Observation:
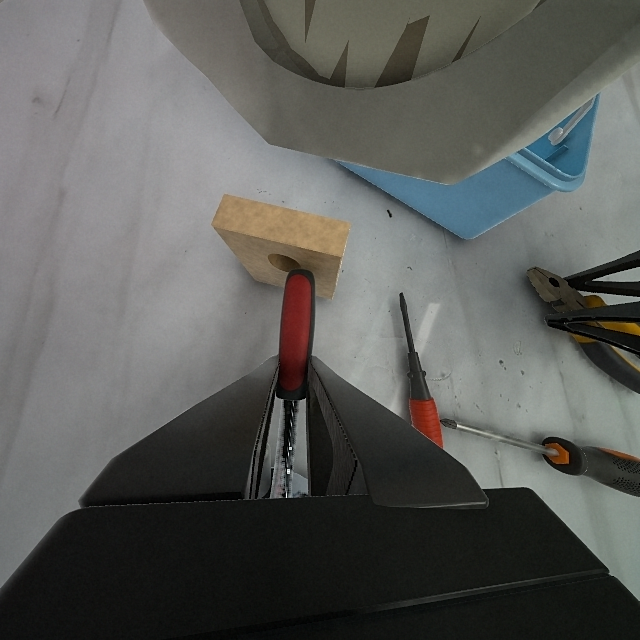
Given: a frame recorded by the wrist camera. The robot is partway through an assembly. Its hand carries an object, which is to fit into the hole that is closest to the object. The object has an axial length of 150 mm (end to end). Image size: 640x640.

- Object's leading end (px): [301, 270]
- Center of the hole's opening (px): [285, 264]
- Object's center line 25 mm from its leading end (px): [297, 313]
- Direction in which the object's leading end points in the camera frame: [0.08, -0.98, 0.17]
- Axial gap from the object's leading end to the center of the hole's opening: 0.9 mm
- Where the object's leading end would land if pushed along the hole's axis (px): [302, 269]
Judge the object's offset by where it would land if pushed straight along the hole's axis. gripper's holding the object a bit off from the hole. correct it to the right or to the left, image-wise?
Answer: to the left
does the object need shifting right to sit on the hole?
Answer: no
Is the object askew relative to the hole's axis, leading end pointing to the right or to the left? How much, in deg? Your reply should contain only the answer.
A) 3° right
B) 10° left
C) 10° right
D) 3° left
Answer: B
